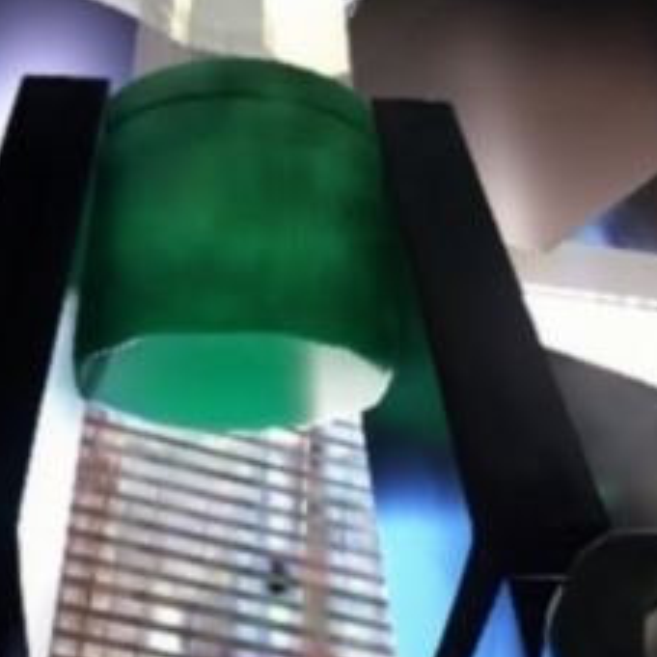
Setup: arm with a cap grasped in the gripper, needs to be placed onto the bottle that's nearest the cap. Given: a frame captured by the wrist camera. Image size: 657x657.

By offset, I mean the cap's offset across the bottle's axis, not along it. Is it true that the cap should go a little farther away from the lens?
No
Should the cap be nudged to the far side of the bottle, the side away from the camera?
No
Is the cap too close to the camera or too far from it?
Too far
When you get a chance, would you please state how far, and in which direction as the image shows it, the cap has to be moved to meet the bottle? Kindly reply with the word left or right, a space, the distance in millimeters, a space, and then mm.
right 0.7 mm
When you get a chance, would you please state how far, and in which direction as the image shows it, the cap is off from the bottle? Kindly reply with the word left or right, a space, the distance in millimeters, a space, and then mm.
left 0.7 mm
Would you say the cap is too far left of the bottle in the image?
Yes
